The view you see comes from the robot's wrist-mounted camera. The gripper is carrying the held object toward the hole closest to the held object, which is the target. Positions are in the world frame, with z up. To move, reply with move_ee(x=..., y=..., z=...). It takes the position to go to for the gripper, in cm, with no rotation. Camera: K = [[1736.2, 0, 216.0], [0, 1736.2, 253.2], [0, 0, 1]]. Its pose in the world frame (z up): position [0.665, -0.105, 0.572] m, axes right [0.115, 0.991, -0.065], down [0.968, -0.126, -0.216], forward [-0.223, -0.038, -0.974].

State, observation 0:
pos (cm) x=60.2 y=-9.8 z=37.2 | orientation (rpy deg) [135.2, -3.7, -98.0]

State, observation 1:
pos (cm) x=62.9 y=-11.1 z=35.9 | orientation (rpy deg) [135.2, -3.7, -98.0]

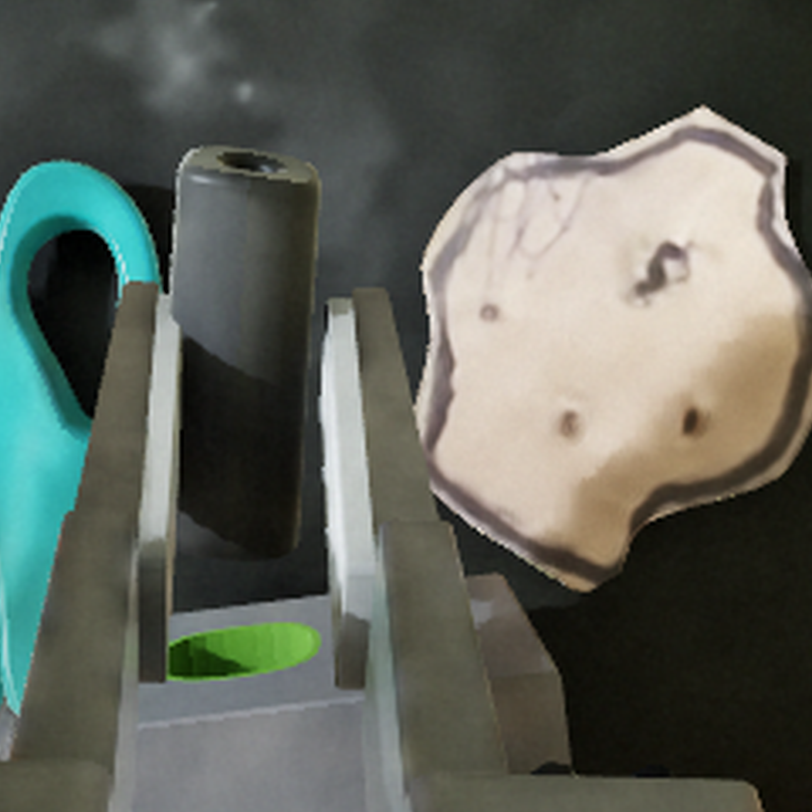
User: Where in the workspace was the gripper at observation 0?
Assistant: x=60.2 y=-9.8 z=37.2
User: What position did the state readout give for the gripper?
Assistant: x=62.9 y=-11.1 z=35.9
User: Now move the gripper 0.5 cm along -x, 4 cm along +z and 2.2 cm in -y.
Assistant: move_ee(x=62.4, y=-13.3, z=39.9)
